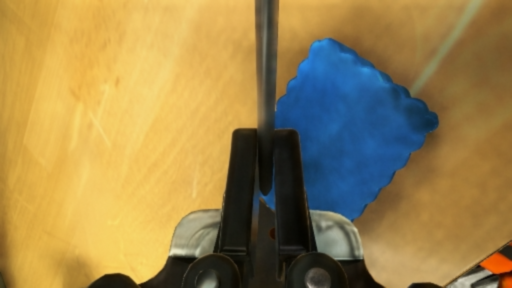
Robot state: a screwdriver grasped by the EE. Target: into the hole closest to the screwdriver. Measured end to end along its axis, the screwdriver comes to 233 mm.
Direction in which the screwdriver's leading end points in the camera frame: [0.04, 0.69, 0.72]
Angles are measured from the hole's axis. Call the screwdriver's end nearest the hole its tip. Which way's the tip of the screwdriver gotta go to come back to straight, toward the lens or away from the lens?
Toward
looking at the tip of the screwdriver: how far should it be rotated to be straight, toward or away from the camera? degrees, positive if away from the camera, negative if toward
-8°
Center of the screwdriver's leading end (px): (265, 194)
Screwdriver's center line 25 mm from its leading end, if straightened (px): (266, 133)
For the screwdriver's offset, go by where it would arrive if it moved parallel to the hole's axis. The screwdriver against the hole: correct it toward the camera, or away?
away
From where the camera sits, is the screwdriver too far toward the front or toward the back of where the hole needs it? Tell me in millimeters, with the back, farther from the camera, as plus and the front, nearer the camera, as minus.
-4 mm
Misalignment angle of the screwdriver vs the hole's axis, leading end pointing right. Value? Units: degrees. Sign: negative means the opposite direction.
1
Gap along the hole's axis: 27 mm
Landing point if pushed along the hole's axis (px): (264, 242)
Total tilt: 8 degrees
